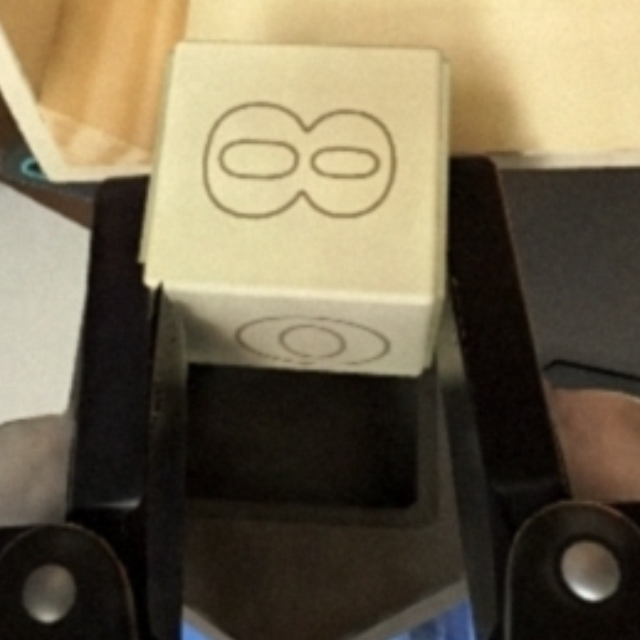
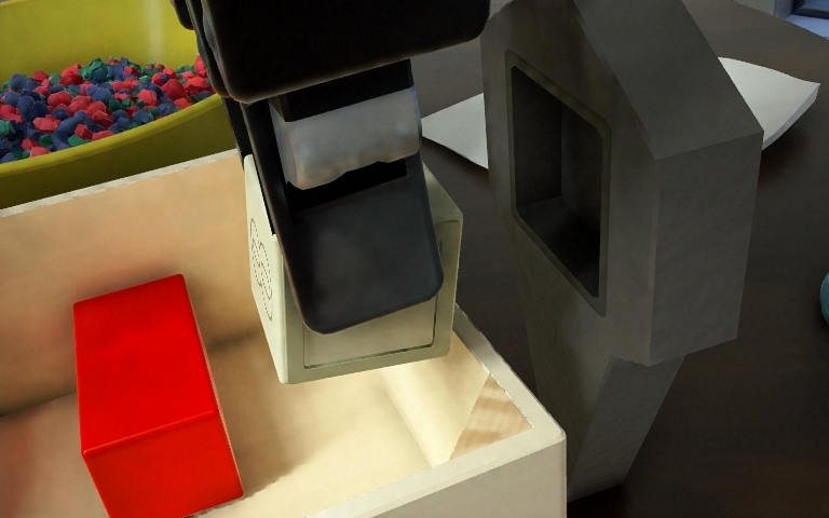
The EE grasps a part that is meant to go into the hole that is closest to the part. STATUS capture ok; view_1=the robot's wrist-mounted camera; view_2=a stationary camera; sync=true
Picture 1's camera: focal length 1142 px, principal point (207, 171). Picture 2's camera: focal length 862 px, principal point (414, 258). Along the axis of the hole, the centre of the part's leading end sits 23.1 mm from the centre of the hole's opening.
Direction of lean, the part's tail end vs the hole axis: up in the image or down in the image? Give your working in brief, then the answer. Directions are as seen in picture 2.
Leading end at (429, 244)
20 mm back along its center line: (317, 259)
If it were straight, that would be at (319, 274)
The difference has a component of 14.9 px up in the image
At about 5.87 px/mm, that's 14.9 / 5.87 = 2.5 mm
Its tail end leans asin(2.5 / 20) = 7° that way, so its leading end points down in the image
Final answer: up

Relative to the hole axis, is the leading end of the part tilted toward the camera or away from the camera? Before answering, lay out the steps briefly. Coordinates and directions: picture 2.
Leading end at (429, 244)
20 mm back along its center line: (317, 259)
If it were straight, that would be at (319, 274)
The difference has a component of 1.0 px toward the camera
At about 0.61 px/mm, that's 1.0 / 0.61 = 1.6 mm
Its tail end leans asin(1.6 / 20) = 5° that way, so its leading end points away from the camera
Final answer: away

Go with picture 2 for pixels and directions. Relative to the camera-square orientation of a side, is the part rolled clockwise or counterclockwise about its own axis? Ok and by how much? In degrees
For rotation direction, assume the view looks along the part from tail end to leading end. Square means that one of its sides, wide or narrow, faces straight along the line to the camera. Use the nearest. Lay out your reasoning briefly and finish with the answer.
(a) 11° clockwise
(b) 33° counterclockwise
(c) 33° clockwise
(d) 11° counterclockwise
Across its leading end, its midline runs from (424, 309) to (434, 171)
Square to the camera, that would run from (439, 324) to (418, 163)
So it's rolled about 33° clockwise
Final answer: c

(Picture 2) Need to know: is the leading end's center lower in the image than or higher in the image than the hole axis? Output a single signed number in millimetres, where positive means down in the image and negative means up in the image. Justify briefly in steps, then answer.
Leading end at (429, 244), hole at (553, 178)
Gap along the axis ≈ 23.1 mm
Pushed straight in, it lands at (548, 211)
Its miss has a component of 30.7 px down in the image
Scale that way ≈ 5.61 px/mm
Offset = 30.7 / 5.61 = 5.5 mm
Final answer: 5.5

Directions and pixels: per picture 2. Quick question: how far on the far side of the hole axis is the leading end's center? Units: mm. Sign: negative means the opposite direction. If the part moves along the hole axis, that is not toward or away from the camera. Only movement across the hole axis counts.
6.1

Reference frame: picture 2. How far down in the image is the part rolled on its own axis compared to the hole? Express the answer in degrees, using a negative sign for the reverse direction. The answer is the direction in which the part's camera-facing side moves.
1
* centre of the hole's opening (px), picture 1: (294, 389)
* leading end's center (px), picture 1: (309, 259)
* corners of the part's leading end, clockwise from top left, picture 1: (200, 151), (435, 160), (431, 379), (177, 363)
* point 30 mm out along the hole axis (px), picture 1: (287, 290)
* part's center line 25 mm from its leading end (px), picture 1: (304, 178)
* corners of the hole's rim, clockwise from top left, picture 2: (509, 61), (602, 133), (599, 304), (516, 212)
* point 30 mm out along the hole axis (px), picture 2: (390, 221)
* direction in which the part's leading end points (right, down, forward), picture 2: [0.95, -0.13, 0.29]
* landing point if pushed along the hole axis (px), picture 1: (312, 337)
